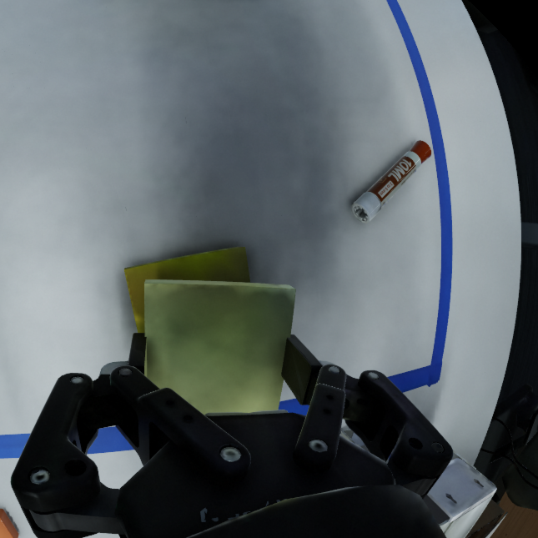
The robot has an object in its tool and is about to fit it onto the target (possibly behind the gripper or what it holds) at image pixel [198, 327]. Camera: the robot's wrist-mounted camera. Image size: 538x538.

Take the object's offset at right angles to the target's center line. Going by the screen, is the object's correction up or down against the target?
The correction is up on the screen.

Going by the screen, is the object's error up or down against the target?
The error is down on the screen.

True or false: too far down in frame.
True

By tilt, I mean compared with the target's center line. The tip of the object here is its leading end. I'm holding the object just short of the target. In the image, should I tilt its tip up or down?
Down

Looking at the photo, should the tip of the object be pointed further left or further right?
It should be pointed further left.

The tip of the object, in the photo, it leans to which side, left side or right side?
right

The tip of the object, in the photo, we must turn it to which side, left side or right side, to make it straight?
left

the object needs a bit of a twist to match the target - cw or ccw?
ccw

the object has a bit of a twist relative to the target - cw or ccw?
cw

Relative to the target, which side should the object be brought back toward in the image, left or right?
Left

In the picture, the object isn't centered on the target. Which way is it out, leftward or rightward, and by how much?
Rightward, 3.2 mm
